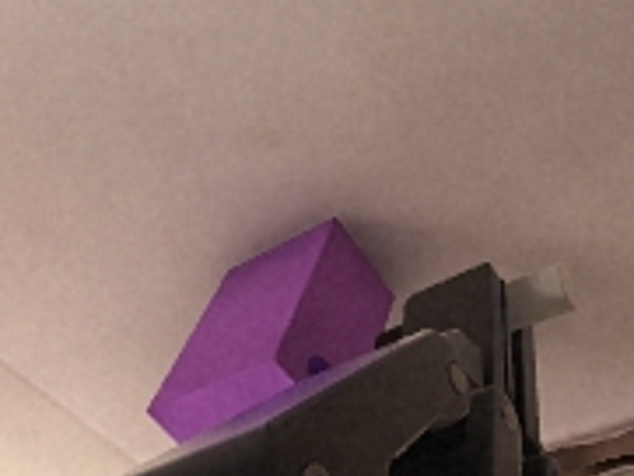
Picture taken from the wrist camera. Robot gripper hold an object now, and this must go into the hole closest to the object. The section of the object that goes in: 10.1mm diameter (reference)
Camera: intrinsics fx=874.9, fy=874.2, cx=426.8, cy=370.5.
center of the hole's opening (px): [322, 377]
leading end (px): [386, 354]
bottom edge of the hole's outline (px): [331, 399]
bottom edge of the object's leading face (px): [394, 374]
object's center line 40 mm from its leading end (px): [546, 290]
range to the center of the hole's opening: 20.2 cm
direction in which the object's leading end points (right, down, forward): [-0.84, 0.32, 0.44]
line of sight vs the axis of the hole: 57°
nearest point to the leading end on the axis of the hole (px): [378, 354]
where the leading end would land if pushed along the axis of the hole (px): [330, 376]
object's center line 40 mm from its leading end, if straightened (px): [546, 290]
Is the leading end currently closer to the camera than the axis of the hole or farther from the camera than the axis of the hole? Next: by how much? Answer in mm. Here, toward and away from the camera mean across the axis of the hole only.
farther, 3.2 mm
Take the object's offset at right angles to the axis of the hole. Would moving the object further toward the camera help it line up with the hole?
Yes
